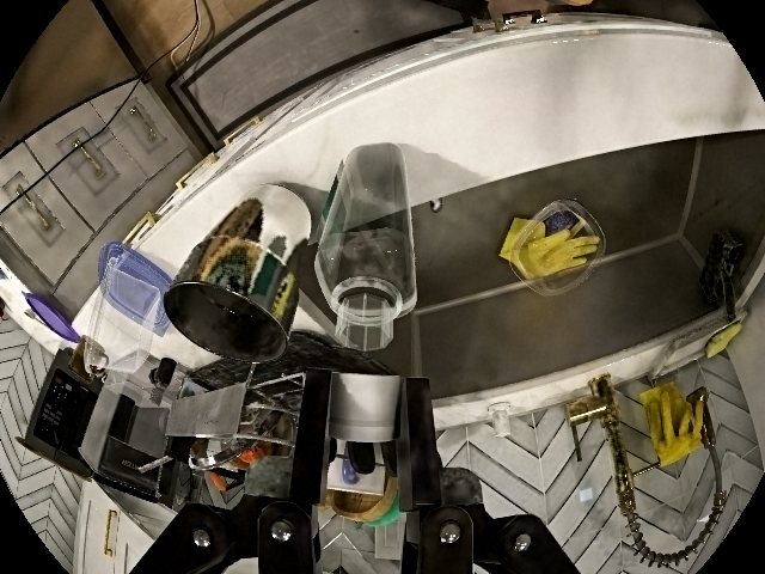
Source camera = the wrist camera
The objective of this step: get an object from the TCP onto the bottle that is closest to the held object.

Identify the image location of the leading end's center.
(365, 374)
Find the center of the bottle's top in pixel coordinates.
(363, 337)
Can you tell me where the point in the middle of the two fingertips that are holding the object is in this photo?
(364, 385)
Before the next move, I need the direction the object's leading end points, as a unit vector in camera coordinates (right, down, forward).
[0.05, -0.95, 0.31]
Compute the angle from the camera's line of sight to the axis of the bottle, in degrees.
58
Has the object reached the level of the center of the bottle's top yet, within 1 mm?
no
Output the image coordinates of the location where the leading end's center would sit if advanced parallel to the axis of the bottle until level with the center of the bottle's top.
(367, 345)
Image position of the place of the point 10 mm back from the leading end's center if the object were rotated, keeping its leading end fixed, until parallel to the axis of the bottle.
(363, 405)
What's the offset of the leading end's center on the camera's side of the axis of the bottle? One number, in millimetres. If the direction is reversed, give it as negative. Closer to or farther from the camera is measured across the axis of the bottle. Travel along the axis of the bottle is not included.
-5
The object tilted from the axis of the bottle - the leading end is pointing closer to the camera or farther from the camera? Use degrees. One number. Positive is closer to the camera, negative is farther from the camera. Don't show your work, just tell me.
+24
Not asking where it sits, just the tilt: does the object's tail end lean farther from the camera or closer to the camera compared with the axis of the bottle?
farther
